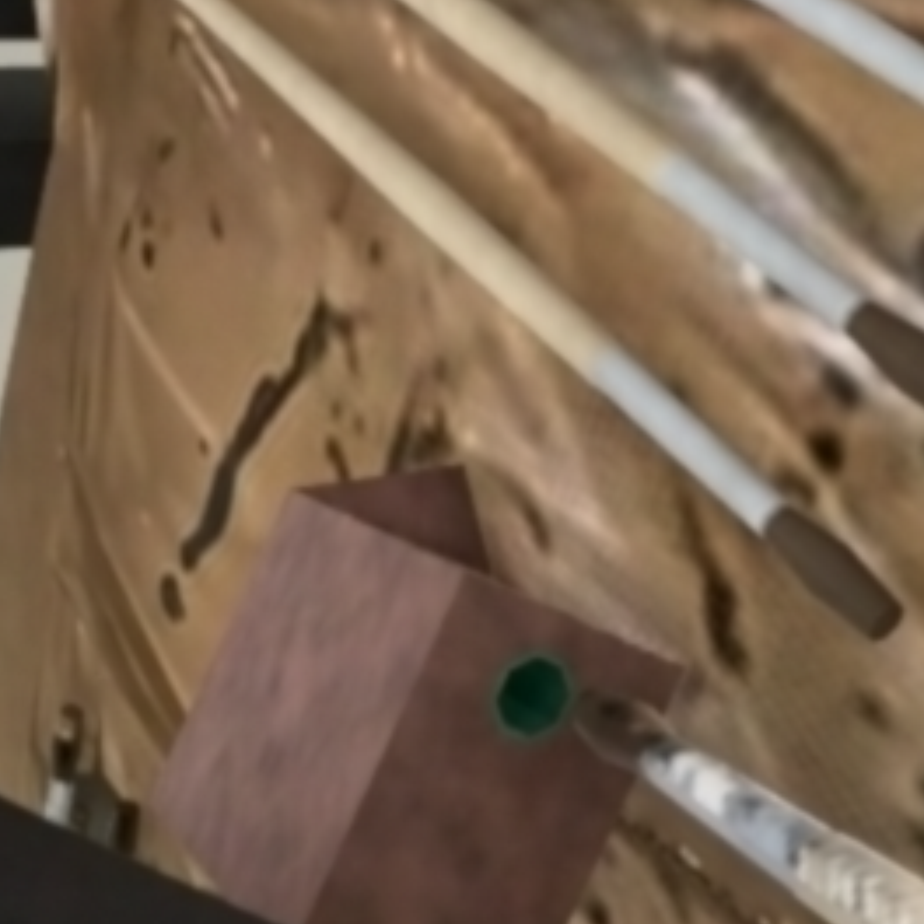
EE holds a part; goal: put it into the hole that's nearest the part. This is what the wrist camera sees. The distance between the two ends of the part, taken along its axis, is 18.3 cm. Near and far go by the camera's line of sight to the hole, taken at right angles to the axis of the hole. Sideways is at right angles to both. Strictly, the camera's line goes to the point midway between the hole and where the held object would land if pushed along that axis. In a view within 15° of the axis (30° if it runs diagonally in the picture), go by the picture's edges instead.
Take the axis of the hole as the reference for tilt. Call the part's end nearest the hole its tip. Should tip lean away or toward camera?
toward
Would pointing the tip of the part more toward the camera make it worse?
No
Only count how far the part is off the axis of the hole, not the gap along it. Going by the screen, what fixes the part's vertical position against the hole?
Bring it lower
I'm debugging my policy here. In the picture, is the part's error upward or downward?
Upward
